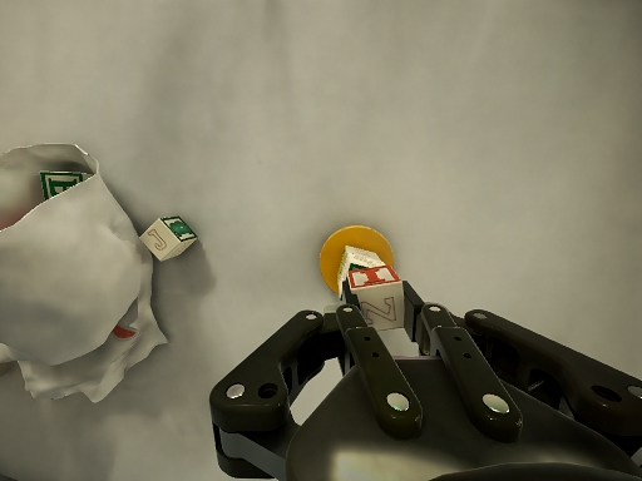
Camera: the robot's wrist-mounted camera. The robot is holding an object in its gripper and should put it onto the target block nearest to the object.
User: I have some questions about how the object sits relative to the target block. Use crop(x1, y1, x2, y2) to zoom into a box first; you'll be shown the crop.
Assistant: crop(320, 200, 450, 330)
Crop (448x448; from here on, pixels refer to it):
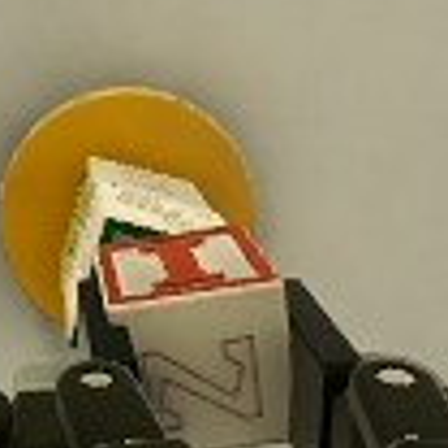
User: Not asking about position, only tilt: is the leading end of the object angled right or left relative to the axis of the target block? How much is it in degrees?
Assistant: 1° left
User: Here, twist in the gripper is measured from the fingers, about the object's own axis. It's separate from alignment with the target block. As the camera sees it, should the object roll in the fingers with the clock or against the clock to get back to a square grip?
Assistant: with the clock
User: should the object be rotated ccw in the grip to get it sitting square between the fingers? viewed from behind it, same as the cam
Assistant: no
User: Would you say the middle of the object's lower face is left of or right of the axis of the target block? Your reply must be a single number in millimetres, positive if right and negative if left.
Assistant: 4
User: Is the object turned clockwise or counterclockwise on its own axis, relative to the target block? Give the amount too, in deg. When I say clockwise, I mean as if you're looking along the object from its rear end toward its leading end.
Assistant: 24° counterclockwise
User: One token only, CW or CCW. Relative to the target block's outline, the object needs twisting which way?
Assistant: CW
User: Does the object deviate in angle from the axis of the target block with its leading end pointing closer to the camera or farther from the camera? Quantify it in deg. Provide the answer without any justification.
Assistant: 3° closer
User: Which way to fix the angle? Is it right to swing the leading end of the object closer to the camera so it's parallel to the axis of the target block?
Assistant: No
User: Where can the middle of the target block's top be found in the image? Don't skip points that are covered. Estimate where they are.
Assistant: (155, 300)
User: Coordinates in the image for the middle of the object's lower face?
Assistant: (176, 302)
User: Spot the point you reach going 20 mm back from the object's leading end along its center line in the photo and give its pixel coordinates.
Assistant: (194, 348)
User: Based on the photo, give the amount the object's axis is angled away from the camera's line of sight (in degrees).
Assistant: 26
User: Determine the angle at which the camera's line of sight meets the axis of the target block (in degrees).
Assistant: 22
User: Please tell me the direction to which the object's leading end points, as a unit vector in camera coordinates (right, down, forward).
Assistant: [0.03, -0.23, 0.97]
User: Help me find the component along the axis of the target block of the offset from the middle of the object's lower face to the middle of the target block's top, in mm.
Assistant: 1
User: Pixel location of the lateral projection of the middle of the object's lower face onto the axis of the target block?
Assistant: (155, 302)
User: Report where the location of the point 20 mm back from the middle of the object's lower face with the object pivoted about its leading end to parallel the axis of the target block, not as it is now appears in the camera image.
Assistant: (190, 343)
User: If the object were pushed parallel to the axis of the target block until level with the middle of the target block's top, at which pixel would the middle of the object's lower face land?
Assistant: (175, 300)
